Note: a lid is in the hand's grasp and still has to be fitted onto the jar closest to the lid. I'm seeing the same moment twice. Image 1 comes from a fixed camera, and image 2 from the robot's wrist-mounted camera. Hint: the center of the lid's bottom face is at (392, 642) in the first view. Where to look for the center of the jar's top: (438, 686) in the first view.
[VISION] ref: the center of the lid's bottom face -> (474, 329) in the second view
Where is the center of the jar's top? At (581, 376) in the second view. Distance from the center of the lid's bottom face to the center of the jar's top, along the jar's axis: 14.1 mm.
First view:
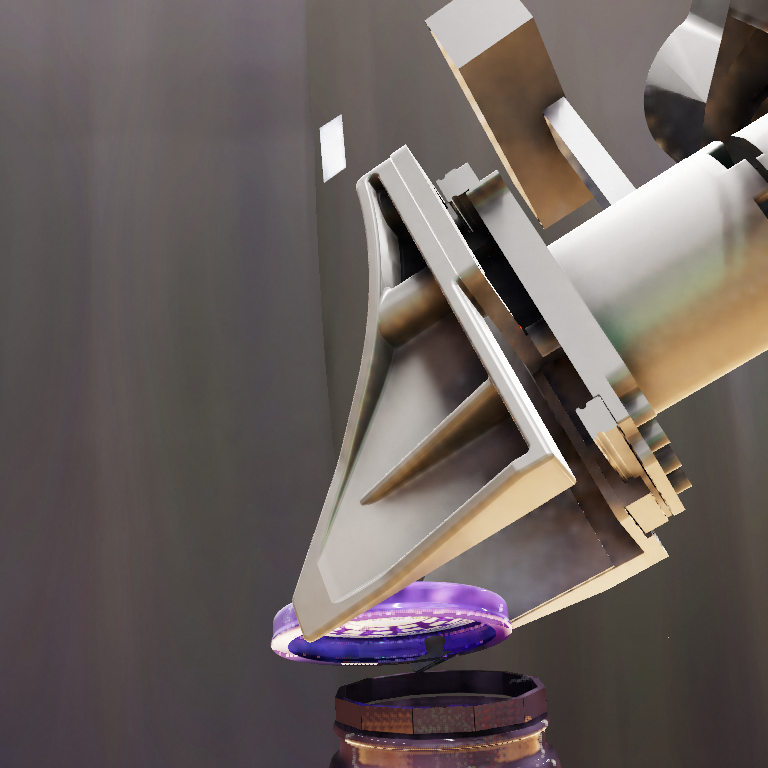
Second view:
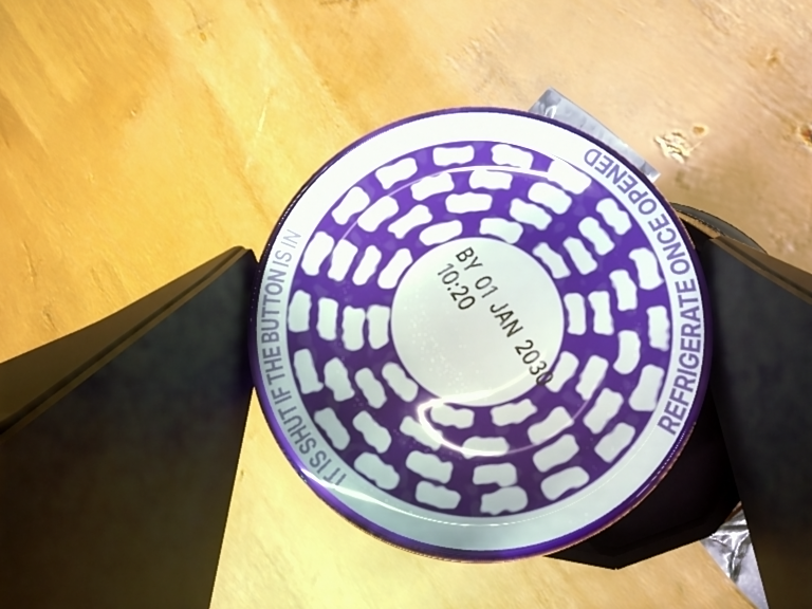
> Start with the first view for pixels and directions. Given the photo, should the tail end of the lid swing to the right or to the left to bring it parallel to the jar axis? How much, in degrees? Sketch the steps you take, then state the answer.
Leading end at (392, 642)
10 mm back along its center line: (389, 606)
If it were straight, that would be at (390, 605)
The difference has a component of 0.9 px to the left
At about 3.55 px/mm, that's 0.9 / 3.55 = 0.3 mm
Its tail end leans asin(0.3 / 10) = 2° that way, so its leading end points to the right
So: 2 degrees right

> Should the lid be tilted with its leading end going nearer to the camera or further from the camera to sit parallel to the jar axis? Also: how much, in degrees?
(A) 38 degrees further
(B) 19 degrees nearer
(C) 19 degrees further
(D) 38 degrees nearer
C

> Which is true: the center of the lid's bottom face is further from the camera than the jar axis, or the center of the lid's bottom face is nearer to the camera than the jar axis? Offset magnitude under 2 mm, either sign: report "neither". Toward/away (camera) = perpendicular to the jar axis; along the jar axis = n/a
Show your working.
Leading end at (392, 642), jar at (438, 686)
Gap along the axis ≈ 14.1 mm
Pushed straight on, it lands at (394, 695)
Its miss has a component of 6.2 px nearer to the camera
Scale that way ≈ 0.63 px/mm
Offset = 6.2 / 0.63 = 9.8 mm
So: nearer
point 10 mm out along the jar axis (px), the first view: (436, 650)
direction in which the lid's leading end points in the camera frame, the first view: [0.06, 0.88, -0.46]
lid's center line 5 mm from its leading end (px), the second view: (476, 322)
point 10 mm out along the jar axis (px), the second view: (573, 378)
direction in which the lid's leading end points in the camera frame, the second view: [0.05, 0.22, 0.98]
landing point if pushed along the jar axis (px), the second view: (495, 332)

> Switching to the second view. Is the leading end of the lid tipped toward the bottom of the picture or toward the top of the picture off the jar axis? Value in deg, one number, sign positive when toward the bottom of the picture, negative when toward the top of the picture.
9

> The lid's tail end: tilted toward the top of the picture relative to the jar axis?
yes

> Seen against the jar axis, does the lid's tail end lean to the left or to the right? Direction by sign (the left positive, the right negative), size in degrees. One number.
-16

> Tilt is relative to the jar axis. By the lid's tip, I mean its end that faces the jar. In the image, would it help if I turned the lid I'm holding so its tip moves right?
Yes

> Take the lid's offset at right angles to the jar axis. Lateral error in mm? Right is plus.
-13.9 mm
